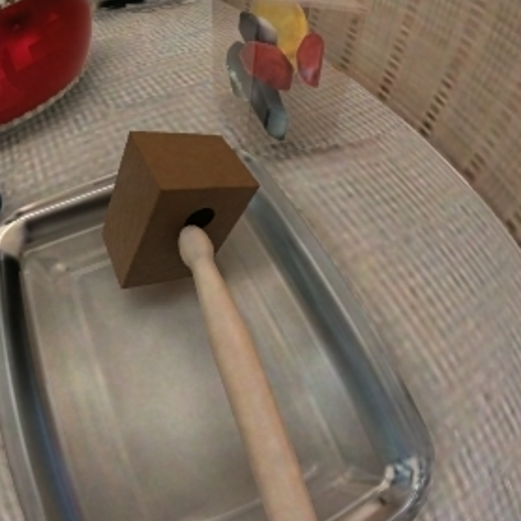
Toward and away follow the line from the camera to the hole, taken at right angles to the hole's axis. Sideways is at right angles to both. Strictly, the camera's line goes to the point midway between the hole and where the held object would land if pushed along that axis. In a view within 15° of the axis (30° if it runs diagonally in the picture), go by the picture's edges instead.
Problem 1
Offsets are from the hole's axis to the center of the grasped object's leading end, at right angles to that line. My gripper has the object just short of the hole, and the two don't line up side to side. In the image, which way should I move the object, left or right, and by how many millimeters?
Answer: Right, 6.1 mm
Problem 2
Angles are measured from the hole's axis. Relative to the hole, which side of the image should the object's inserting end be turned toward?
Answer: Left
